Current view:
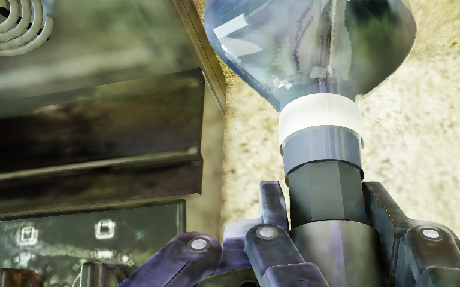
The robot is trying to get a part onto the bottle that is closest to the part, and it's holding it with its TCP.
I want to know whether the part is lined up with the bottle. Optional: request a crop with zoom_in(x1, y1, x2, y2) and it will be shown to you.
zoom_in(260, 147, 400, 287)
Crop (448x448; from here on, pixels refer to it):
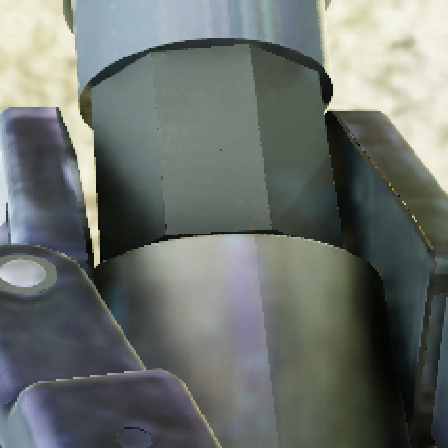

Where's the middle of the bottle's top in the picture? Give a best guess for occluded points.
[221, 277]

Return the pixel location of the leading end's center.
[222, 297]

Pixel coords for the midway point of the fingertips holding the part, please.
[189, 178]

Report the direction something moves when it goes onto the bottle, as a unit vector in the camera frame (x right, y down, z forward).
[0.02, -0.84, 0.54]

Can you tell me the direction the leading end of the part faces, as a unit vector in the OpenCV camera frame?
[0.03, -0.83, 0.56]

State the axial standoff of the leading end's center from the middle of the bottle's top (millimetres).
3

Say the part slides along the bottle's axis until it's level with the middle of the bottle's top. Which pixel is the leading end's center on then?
[219, 266]

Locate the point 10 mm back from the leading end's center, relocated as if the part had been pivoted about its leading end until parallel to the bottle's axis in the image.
[232, 393]

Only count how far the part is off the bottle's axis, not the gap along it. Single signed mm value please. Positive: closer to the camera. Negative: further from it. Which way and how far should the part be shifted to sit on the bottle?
-3

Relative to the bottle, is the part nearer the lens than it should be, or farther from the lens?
Nearer

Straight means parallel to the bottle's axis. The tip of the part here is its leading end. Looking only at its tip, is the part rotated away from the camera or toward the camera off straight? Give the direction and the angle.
Away from the camera, 1.5°

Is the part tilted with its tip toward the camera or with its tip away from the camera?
It's tilted 1.5° with its tip away from the camera.
